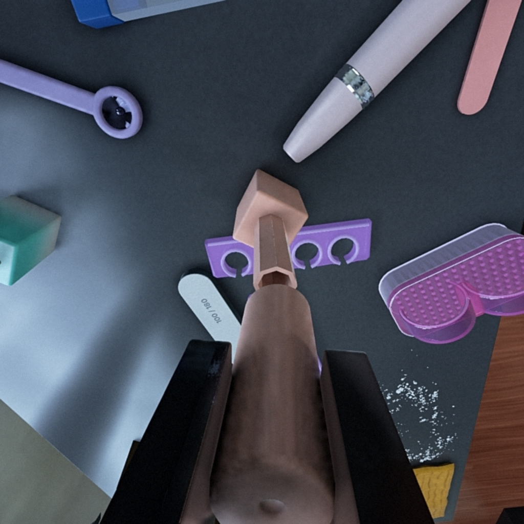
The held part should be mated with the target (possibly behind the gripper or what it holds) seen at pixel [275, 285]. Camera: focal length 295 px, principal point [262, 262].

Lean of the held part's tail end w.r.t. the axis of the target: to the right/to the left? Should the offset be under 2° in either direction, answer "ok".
Left
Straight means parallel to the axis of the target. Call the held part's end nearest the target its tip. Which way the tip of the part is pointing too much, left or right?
It points too much to the right.
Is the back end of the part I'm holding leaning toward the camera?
Yes.
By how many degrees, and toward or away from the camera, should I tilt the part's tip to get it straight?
11 degrees, toward the camera.
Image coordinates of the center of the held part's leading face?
[277, 313]
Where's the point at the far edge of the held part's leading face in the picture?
[279, 341]
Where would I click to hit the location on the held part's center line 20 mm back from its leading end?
[275, 362]
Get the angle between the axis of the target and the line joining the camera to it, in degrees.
35
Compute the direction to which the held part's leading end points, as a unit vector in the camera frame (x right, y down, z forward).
[0.06, -0.35, 0.93]
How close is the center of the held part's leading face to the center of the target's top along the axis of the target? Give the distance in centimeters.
1.35 cm
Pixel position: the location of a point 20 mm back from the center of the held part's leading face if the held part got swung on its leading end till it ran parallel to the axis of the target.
[282, 375]
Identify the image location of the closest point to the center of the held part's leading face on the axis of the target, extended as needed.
[277, 313]
